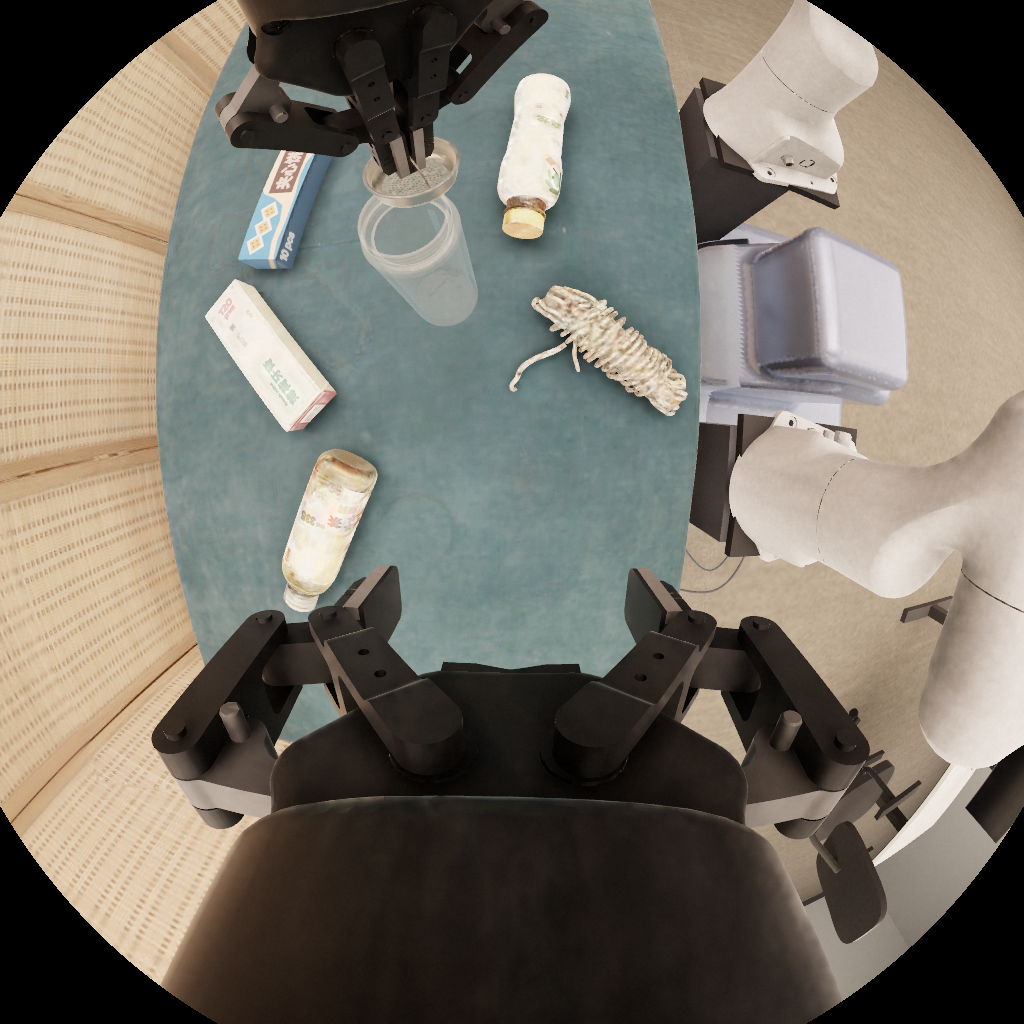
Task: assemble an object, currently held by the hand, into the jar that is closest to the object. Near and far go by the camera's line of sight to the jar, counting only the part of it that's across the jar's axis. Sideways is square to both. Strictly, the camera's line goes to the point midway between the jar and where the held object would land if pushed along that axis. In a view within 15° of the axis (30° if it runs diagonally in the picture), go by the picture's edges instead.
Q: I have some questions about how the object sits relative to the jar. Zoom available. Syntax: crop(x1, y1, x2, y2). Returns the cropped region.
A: crop(340, 100, 540, 300)
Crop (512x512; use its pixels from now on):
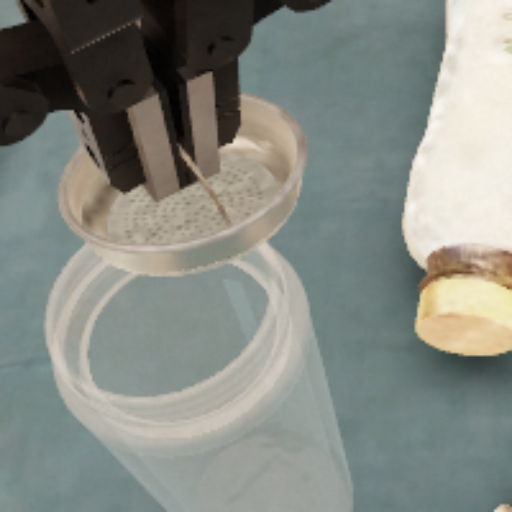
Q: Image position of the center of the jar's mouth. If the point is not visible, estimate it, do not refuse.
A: (158, 299)
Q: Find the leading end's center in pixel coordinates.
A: (192, 209)
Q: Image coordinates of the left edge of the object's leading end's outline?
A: (99, 247)
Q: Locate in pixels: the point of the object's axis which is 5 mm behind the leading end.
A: (188, 194)
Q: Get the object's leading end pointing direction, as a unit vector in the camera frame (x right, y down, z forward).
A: [-0.02, -0.05, 1.00]
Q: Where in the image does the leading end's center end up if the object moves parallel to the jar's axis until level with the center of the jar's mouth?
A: (215, 263)
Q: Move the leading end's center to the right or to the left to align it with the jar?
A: Left
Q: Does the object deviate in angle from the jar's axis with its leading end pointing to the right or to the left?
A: Left
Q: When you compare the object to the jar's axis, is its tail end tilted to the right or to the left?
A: Right
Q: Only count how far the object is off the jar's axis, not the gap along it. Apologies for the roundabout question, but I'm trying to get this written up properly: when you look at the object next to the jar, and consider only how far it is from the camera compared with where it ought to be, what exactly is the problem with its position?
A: It's too far from the camera
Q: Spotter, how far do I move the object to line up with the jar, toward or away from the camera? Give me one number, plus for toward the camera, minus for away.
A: +3 mm
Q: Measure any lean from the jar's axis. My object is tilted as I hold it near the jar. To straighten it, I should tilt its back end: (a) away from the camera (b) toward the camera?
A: b
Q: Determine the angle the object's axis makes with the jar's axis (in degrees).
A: 11.1
